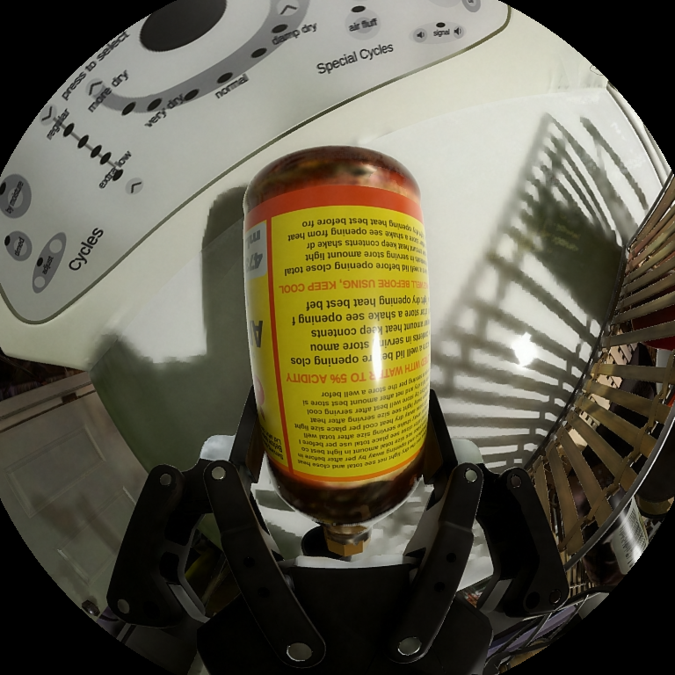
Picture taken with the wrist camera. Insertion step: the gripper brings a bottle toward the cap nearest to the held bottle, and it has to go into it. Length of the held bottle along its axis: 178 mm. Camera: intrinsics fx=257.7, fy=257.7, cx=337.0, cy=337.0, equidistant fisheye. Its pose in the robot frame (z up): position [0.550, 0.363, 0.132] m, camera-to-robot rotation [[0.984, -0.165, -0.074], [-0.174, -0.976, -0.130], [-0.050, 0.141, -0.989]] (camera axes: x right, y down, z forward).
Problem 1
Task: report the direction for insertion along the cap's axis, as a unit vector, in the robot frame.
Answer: [-0.10, -0.99, -0.01]
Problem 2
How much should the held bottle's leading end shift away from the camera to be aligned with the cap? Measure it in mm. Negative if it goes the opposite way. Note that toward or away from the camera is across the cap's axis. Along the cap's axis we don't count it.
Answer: 5.1
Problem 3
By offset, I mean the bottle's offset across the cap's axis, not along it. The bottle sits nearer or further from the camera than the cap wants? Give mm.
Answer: Nearer, 5.1 mm.
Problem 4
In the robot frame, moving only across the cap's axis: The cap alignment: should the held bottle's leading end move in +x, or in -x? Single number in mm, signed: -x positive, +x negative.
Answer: 12.9
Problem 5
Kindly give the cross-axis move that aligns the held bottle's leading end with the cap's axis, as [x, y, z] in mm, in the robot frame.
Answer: [-12.9, 1.4, -3.2]
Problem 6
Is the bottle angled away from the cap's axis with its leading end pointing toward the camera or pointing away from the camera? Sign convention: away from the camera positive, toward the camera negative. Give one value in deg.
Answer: -1
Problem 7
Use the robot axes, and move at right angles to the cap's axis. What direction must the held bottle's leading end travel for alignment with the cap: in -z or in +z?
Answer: -z
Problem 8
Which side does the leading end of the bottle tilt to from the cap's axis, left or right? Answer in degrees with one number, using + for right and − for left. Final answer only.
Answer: -1
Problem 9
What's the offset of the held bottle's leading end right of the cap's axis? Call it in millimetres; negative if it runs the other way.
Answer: 12.3
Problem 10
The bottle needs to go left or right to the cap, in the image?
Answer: Left
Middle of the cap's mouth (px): (326,542)
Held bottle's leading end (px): (347,539)
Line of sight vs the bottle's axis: 38 degrees
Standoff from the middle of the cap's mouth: 6.8 mm
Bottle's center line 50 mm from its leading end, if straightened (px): (342,477)
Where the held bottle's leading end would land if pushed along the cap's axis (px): (348,546)
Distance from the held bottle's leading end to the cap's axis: 13.3 mm
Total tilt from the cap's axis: 1 degree
